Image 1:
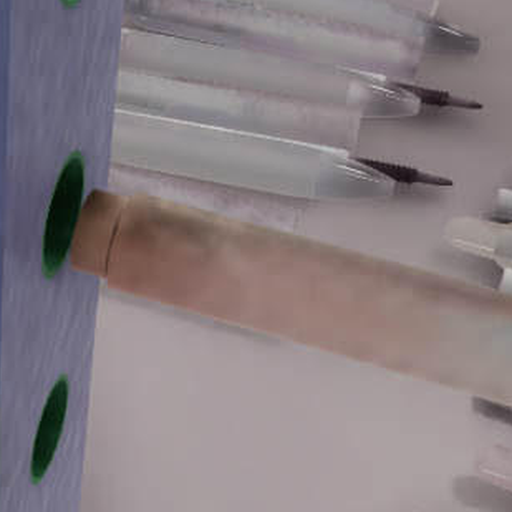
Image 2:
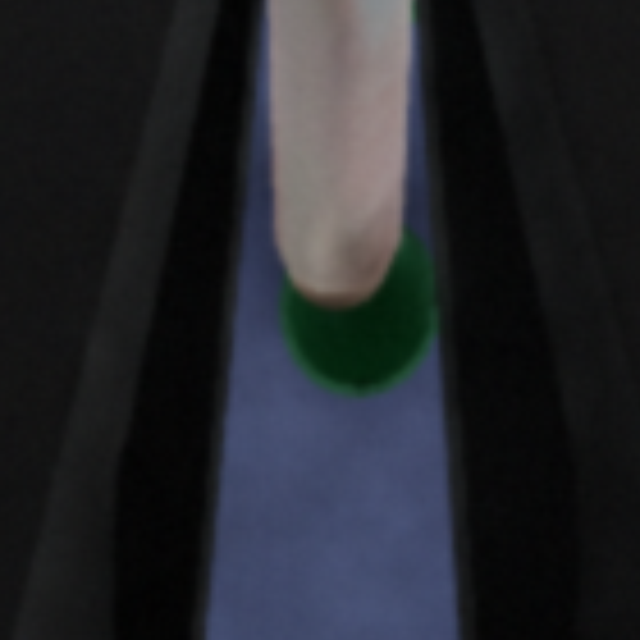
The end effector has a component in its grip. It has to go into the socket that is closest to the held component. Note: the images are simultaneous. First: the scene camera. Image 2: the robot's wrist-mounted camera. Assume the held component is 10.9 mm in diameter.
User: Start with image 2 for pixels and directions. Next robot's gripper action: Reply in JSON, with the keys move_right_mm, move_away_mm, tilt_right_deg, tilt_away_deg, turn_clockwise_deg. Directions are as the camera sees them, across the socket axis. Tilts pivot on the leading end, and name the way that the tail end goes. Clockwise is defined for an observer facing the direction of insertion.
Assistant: {"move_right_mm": 1.8, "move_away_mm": -3.2, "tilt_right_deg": -2, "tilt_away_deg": -2, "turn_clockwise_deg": 0}
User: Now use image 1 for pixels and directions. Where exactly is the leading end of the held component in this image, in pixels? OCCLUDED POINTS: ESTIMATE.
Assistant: (84, 229)
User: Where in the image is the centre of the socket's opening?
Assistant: (63, 214)
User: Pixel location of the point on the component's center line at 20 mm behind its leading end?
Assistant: (263, 279)
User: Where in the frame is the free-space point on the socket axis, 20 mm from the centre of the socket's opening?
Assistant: (247, 257)
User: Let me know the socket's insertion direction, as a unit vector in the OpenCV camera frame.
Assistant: [-0.94, -0.24, 0.25]
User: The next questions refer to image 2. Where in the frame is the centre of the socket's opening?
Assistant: (360, 300)
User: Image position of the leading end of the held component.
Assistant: (338, 250)
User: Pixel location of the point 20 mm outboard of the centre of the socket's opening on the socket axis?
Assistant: (357, 181)
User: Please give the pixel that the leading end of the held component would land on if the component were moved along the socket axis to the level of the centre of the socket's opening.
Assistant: (338, 260)
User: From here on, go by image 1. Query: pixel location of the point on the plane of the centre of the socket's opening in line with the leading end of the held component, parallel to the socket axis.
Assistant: (69, 225)
